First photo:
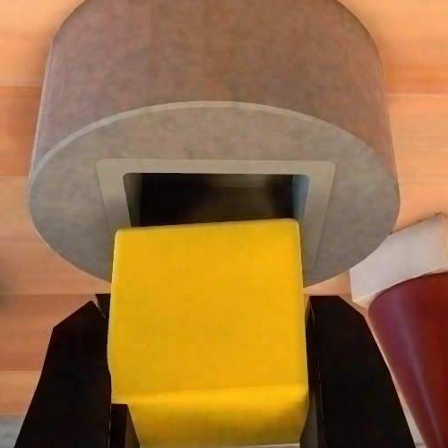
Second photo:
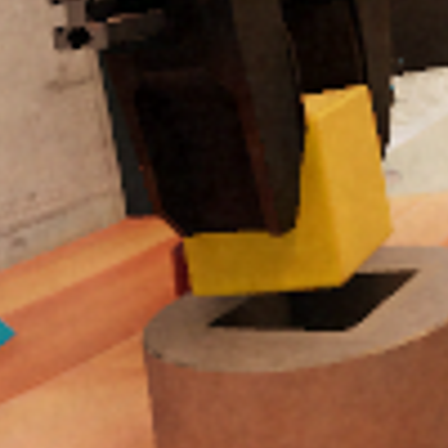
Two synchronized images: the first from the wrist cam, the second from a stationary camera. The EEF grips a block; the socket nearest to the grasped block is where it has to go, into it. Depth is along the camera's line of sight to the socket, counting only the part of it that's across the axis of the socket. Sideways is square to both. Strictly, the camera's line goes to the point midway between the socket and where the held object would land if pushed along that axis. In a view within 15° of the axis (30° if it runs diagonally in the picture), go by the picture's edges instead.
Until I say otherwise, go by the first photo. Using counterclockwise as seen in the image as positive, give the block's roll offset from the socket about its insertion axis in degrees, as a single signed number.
7
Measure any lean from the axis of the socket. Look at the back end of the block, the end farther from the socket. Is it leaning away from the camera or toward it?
Away
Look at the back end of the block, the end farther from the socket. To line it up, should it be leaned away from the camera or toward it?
Toward it
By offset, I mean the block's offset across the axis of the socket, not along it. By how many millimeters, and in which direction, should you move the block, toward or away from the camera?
3.0 mm toward the camera
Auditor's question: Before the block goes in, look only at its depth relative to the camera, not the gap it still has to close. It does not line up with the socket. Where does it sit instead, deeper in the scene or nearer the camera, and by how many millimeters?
Deeper in the scene, 3.0 mm
